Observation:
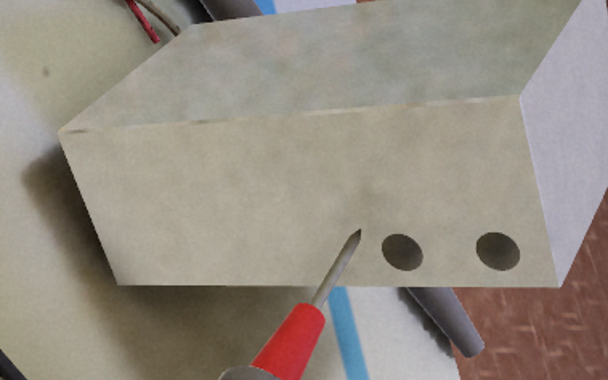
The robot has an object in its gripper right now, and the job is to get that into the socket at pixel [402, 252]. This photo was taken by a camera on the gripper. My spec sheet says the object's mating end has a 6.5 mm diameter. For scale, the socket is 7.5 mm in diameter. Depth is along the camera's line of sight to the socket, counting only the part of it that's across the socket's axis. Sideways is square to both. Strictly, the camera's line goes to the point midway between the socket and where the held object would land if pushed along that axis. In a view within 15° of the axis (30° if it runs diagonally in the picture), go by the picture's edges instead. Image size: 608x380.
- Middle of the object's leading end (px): x=361, y=227
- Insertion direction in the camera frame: [0.43, -0.51, 0.74]
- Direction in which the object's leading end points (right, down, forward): [0.42, -0.63, 0.66]
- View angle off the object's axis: 47°

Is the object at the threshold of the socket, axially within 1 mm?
Yes
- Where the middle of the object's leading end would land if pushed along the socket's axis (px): x=361, y=227

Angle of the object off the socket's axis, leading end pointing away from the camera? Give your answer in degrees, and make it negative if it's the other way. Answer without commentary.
-7

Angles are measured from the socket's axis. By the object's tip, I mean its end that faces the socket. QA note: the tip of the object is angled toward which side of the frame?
Left

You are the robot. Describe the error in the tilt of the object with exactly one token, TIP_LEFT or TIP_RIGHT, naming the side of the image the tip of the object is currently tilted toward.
TIP_LEFT
